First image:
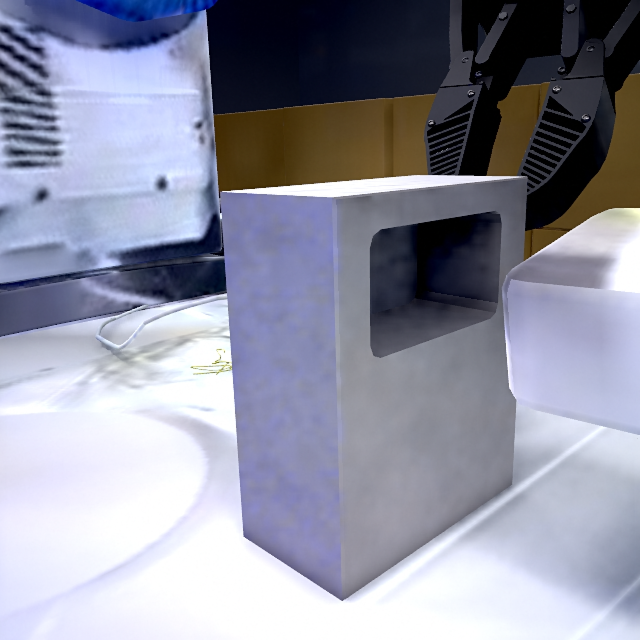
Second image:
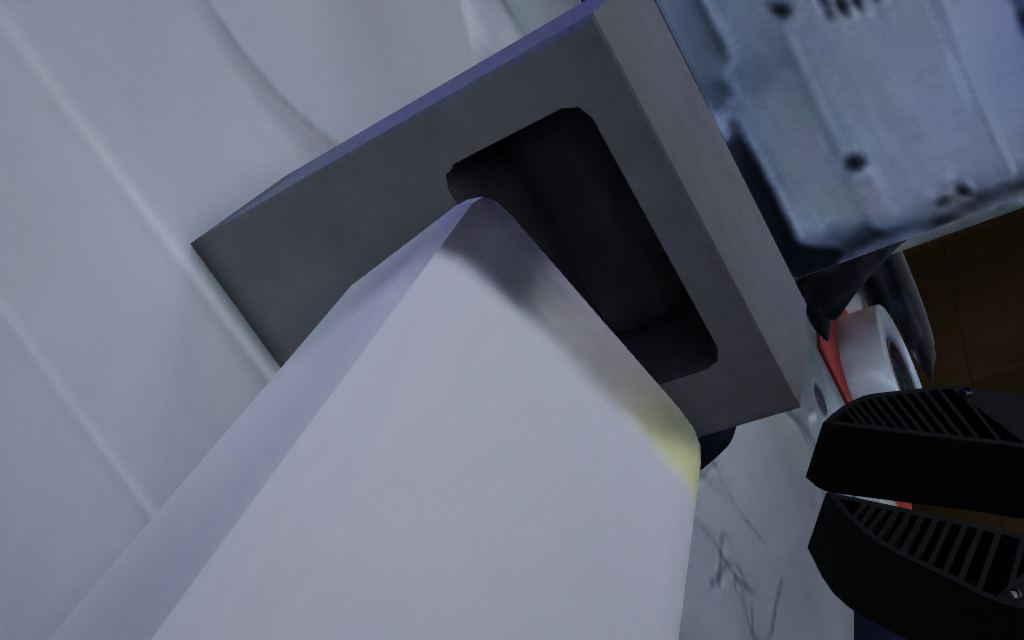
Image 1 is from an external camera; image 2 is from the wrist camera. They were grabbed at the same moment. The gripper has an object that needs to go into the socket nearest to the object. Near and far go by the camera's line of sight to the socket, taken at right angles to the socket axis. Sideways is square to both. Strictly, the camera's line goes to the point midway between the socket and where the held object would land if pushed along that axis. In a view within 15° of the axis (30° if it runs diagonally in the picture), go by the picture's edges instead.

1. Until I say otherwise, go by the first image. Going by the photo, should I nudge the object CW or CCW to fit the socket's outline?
Nudge it 10° CW.
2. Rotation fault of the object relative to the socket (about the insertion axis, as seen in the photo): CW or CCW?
CCW
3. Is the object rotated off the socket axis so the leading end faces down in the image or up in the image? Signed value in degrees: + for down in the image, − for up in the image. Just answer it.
2
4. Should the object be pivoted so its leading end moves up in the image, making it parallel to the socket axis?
yes
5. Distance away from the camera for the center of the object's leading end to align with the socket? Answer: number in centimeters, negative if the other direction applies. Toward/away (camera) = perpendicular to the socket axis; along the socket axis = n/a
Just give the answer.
-0.01
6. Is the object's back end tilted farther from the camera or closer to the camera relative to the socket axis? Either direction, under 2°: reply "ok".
ok
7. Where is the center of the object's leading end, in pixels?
(553, 297)
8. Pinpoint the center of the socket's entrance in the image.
(441, 279)
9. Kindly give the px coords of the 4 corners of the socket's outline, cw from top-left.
(369, 231), (502, 209), (497, 316), (370, 361)
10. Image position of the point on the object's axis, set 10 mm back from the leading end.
(594, 301)
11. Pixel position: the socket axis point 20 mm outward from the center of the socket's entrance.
(505, 288)
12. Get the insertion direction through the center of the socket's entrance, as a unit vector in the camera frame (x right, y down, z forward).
[-0.69, -0.17, 0.70]
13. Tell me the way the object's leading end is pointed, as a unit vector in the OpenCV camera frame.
[-0.71, -0.12, 0.69]
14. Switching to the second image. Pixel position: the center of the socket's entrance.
(582, 268)
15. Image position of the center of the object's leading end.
(535, 354)
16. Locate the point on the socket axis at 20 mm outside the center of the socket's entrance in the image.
(557, 316)
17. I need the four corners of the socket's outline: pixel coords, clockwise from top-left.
(437, 172), (580, 97), (726, 362), (583, 410)
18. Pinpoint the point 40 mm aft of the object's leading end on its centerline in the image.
(467, 513)
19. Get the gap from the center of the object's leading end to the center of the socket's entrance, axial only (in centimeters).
3.34 cm
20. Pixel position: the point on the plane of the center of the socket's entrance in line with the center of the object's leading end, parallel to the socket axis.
(580, 268)
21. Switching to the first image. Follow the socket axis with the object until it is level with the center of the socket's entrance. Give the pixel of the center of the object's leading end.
(441, 280)
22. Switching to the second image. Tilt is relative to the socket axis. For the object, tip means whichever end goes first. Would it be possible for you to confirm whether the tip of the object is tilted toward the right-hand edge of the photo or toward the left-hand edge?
It is tilted toward the left-hand edge.
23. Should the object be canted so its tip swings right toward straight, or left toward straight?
Right
